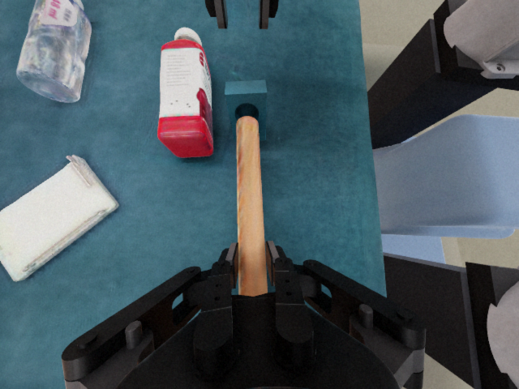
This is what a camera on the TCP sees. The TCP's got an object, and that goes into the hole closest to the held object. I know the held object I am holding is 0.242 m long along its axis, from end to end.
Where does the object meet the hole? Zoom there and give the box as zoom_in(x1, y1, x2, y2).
zoom_in(180, 70, 320, 210)
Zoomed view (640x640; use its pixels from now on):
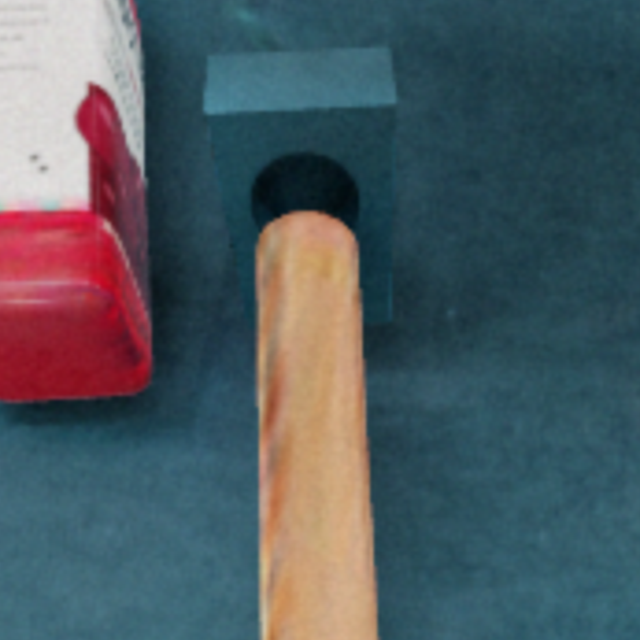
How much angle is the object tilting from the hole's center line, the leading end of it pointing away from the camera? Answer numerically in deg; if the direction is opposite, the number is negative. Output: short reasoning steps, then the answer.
If it were straight, the object would be seen about 39° from end-on
It's seen about 50° from end-on
Its tail end leans 50 - 39 = 11° away from the camera, so its leading end points toward the camera
Answer: -11
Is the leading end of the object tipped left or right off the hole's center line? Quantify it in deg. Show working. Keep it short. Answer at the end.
Leading end at (306, 245)
50 mm back along its center line: (313, 417)
If it were straight, that would be at (312, 393)
The difference has a component of 0.1 px right
At about 4.21 px/mm, that's 0.1 / 4.21 = 0.0 mm
Its tail end leans asin(0.0 / 50) = 0° that way
Answer: 0°
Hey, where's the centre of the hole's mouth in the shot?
(305, 205)
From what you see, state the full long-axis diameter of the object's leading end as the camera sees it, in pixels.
99 px
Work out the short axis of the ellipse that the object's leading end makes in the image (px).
68 px
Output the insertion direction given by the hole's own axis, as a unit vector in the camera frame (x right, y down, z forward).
[-0.06, -0.89, 0.45]
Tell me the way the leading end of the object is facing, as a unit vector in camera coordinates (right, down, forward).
[-0.05, -0.96, 0.27]
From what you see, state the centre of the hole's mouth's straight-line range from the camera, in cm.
21.9 cm
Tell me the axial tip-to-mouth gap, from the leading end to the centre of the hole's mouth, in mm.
13.4 mm
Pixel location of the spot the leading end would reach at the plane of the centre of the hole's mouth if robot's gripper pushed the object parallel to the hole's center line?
(305, 211)
